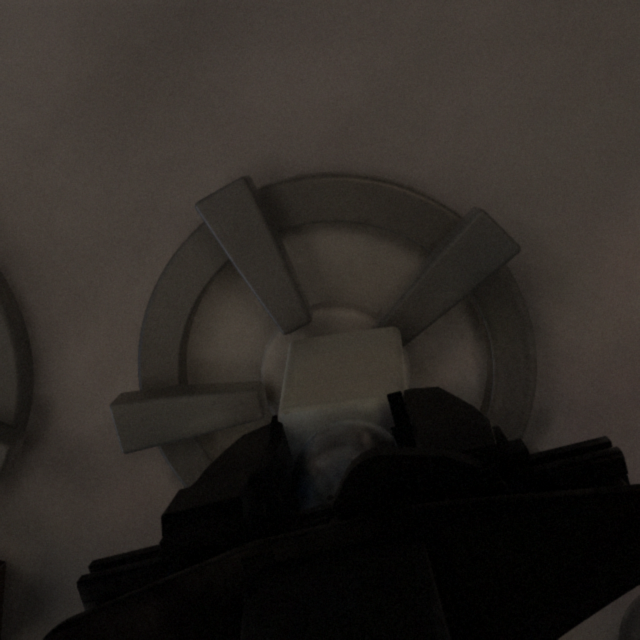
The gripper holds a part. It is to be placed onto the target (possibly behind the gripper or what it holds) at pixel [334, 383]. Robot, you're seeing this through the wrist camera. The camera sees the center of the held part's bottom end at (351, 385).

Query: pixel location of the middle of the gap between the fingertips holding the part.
(351, 450)
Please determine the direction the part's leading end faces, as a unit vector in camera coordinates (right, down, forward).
[0.05, -0.23, 0.97]
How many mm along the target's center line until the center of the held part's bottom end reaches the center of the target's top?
12.5 mm
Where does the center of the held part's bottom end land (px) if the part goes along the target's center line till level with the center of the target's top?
(351, 372)
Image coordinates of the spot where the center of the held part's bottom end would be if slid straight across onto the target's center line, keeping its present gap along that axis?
(333, 396)
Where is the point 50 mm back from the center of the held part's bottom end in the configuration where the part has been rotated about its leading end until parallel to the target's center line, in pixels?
(351, 456)
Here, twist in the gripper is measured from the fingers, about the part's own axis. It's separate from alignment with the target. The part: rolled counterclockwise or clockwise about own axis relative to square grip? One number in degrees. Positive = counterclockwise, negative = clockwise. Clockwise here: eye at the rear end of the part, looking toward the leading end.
-7.2
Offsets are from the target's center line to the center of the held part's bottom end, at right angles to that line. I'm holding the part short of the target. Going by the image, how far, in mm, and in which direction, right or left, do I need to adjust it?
5.2 mm, left
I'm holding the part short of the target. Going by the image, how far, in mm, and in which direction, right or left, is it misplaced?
5.2 mm, right
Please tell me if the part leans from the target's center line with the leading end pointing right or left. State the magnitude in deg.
right, 0.6 degrees
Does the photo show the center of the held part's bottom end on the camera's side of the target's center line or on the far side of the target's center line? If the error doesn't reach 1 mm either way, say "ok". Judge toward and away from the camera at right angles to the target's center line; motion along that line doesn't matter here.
camera's side
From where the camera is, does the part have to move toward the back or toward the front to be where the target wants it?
back
